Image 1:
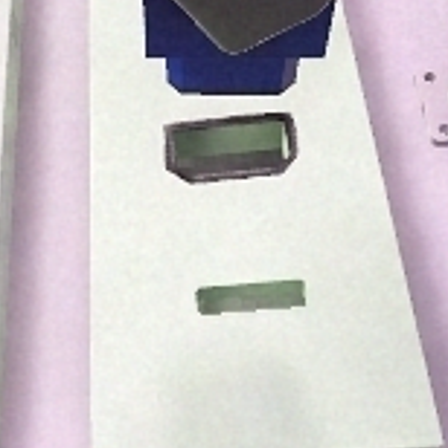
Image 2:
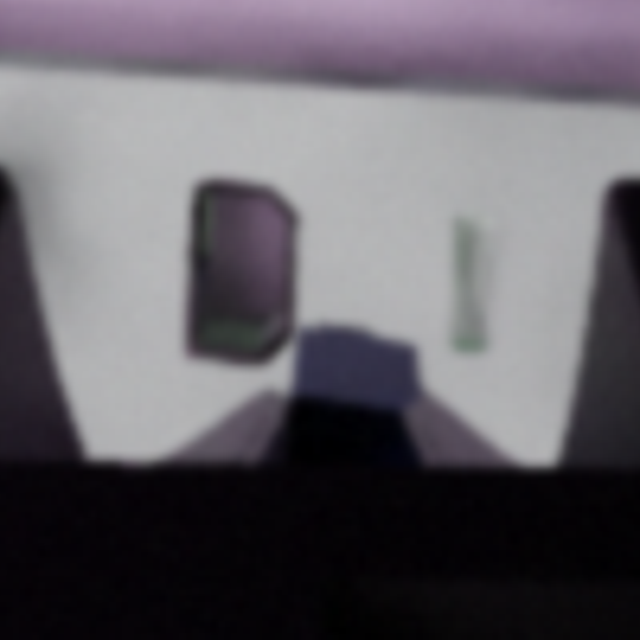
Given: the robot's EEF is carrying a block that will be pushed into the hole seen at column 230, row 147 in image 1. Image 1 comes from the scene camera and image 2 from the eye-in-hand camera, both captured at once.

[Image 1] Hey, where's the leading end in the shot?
(230, 72)

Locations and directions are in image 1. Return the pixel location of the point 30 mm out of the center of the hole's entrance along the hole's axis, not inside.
(225, 19)

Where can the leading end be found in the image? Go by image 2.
(345, 409)

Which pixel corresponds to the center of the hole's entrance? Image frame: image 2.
(242, 273)

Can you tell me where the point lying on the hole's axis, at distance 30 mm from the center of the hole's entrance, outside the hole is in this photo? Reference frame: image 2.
(220, 379)

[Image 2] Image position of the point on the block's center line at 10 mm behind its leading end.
(344, 449)

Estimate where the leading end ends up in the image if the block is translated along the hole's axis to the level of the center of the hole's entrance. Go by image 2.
(348, 283)

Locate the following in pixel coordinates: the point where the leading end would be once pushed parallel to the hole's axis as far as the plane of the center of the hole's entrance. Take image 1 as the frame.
(235, 212)

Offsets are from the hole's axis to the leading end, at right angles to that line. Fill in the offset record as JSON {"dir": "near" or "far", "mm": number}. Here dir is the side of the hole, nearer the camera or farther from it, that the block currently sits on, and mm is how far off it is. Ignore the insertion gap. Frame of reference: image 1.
{"dir": "near", "mm": 14}

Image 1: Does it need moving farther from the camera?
Yes.

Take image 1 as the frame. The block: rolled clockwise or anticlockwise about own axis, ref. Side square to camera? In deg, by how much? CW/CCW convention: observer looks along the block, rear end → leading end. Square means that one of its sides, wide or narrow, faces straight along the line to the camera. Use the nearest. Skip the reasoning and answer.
3.5 degrees anticlockwise

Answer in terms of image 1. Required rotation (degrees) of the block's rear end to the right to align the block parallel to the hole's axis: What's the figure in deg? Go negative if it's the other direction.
-4.2

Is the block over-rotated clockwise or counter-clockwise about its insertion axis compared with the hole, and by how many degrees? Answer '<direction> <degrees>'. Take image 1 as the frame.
clockwise 4.7

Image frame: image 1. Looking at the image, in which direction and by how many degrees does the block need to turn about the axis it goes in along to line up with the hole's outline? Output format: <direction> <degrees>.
counterclockwise 4.7

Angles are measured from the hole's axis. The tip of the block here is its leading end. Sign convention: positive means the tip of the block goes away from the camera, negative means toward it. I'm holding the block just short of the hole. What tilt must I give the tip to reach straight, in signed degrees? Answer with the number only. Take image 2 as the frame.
-4.2
